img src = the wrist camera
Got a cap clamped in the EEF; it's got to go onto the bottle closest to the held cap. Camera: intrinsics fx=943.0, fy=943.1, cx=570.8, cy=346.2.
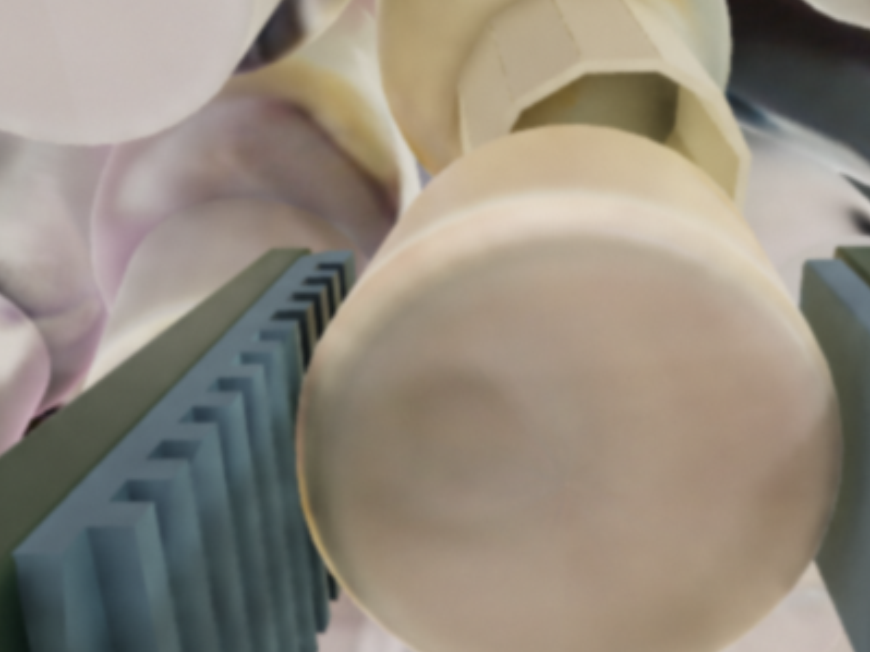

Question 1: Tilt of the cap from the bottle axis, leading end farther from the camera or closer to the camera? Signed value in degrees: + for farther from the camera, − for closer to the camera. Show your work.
Leading end at (572, 323)
30 mm back along its center line: (575, 467)
If it were straight, that would be at (636, 550)
The difference has a component of 83.9 px closer to the camera
At about 9.38 px/mm, that's 83.9 / 9.38 = 8.9 mm
Its rear end leans asin(8.9 / 30) = 17° that way, so its leading end points farther from the camera
Answer: 17
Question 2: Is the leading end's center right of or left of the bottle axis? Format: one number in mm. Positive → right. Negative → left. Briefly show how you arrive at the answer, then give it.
Leading end at (572, 323), bottle at (613, 196)
Gap along the axis ≈ 22.4 mm
Pushed straight on, it lands at (542, 216)
Its miss has a component of 74.2 px left
Scale that way ≈ 8.39 px/mm
Offset = 74.2 / 8.39 = 8.8 mm
Answer: -8.8
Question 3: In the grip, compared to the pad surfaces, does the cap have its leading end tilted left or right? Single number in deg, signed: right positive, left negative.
0
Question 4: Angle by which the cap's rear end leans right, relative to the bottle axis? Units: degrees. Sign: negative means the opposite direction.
-4
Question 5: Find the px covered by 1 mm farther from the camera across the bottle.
7.3
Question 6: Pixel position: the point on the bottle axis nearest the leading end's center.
(657, 299)
